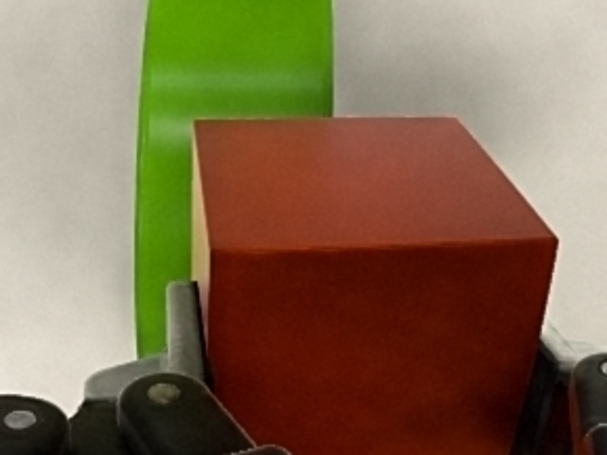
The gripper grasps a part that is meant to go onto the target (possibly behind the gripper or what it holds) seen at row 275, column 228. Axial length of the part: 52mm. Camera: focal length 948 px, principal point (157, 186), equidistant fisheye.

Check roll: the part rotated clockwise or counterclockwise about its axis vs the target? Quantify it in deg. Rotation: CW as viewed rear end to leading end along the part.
Counterclockwise, 1.1°
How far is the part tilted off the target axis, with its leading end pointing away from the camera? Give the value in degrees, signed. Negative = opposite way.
-2.9
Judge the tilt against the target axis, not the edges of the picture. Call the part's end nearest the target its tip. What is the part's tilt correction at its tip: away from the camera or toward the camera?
The tip needs 2.9° away from the camera.
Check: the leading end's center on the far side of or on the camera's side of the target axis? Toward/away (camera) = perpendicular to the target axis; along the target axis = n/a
Camera's side
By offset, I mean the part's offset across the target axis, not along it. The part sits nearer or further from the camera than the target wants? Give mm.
Nearer, 12.7 mm.
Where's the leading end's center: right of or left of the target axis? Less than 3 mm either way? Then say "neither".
Right
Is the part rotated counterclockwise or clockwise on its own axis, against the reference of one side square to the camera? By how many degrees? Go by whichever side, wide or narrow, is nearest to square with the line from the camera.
Clockwise, 20.8°
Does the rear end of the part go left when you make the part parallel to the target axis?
Yes
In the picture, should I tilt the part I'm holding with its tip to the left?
No
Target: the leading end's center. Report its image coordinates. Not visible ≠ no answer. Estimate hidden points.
(320, 237)
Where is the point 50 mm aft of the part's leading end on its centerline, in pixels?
(372, 387)
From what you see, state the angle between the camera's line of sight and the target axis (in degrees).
26.7°
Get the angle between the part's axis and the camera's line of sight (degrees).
28.8°
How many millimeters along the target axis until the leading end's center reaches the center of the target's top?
9.3 mm
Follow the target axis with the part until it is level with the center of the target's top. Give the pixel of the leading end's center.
(318, 219)
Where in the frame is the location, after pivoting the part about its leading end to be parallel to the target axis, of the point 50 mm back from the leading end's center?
(336, 375)
